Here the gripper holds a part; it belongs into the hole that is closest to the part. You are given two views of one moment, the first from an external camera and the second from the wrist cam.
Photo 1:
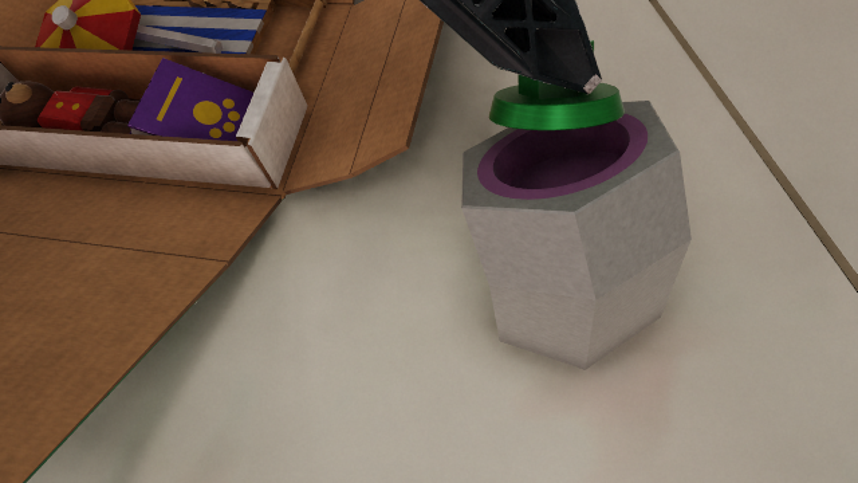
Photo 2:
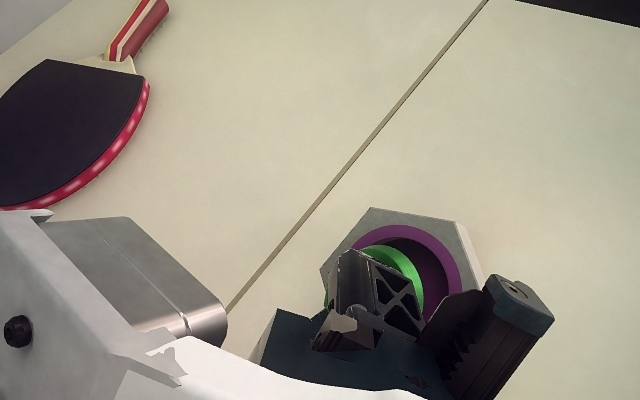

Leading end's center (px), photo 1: (555, 115)
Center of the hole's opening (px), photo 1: (559, 151)
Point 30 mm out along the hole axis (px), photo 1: (537, 62)
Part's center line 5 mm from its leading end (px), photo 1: (555, 99)
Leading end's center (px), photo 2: (378, 296)
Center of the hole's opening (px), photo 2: (396, 288)
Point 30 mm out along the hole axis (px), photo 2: (374, 290)
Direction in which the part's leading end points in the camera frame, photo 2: [0.67, 0.12, 0.74]
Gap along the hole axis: 10 mm
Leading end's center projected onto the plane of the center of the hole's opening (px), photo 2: (385, 295)
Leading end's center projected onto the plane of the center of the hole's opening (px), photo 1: (561, 142)

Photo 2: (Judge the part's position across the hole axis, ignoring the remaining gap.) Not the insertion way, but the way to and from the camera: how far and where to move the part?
5 mm closer to the camera

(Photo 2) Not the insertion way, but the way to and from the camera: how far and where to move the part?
5 mm closer to the camera

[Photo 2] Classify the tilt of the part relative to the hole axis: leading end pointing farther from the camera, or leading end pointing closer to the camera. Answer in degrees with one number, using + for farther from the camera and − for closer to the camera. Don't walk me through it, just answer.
-17.1

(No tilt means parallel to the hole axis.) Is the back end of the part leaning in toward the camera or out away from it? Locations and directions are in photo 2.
away

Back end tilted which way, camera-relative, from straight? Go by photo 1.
Away from the camera.
